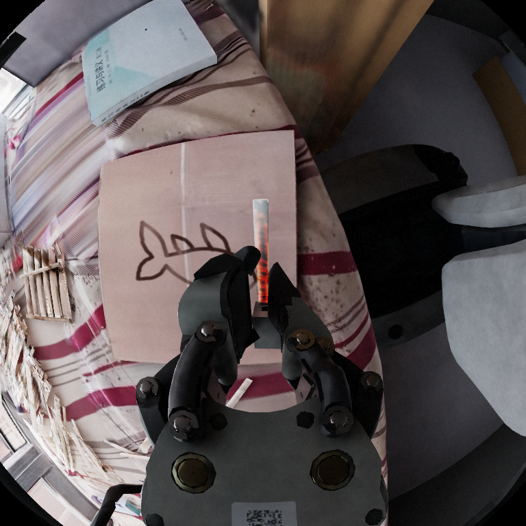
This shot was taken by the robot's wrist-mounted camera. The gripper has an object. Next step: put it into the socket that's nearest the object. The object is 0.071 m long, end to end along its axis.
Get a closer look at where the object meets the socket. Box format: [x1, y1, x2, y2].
[230, 240, 330, 340]
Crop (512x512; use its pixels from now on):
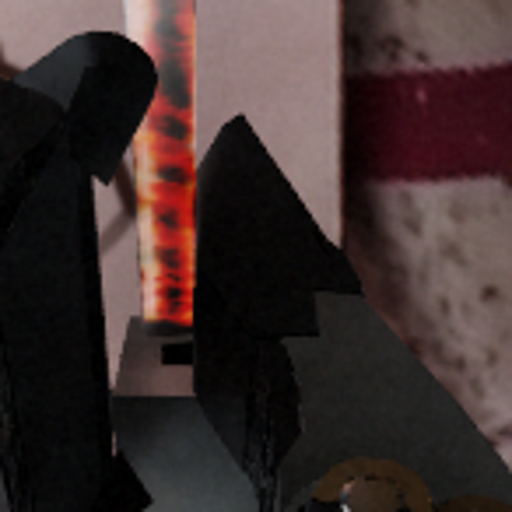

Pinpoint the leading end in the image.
(169, 333)

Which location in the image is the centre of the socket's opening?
(199, 353)

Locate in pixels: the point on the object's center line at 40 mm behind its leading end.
(161, 84)

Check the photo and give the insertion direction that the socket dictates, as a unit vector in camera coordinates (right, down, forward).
[0.04, 0.92, 0.38]

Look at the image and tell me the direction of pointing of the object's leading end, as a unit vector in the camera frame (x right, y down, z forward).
[0.02, 0.74, 0.68]

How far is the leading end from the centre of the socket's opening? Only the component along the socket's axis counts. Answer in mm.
1.5 mm

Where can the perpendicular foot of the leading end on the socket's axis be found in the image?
(198, 342)

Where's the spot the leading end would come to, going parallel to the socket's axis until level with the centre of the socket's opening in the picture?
(169, 343)

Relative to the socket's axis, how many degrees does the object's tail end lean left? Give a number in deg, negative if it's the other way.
-1

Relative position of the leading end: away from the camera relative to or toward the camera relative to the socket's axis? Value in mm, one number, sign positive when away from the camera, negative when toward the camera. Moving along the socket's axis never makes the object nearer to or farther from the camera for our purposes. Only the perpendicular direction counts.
2.4

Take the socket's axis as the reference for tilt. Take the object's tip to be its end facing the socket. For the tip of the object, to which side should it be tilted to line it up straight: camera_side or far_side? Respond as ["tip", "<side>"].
["tip", "camera_side"]

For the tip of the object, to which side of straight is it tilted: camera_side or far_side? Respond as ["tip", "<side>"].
["tip", "far_side"]

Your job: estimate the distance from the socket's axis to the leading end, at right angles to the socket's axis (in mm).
4.2 mm
